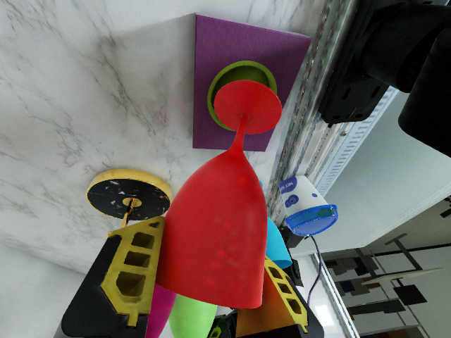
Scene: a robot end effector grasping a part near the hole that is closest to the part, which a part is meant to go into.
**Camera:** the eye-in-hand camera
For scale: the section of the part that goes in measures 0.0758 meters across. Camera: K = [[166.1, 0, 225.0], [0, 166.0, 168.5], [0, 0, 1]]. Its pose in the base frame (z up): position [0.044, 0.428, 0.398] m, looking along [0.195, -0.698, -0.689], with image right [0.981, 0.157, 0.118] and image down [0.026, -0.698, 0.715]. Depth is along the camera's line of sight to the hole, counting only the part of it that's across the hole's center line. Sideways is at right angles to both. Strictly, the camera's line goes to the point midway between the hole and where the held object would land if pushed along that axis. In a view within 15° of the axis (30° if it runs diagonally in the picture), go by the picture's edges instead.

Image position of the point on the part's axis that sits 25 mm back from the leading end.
[242, 128]
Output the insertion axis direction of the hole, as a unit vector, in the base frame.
[0.00, 0.00, -1.00]
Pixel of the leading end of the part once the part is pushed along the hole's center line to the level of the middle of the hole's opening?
[242, 100]
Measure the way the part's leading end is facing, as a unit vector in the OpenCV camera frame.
[0.25, -0.87, 0.42]
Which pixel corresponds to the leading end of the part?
[246, 111]
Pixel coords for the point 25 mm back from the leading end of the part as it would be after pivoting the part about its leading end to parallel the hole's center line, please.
[251, 122]
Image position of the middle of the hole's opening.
[242, 101]
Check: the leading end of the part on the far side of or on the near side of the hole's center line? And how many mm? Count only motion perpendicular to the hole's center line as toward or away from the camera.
near side, 0.9 mm
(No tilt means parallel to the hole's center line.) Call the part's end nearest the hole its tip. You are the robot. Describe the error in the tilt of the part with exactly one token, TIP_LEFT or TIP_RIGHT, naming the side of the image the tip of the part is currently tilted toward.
TIP_RIGHT
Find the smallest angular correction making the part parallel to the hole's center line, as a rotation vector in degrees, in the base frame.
[-21, 18, 0]
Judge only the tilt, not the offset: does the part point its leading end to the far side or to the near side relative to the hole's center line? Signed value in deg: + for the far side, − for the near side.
-7
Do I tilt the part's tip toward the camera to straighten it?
No.
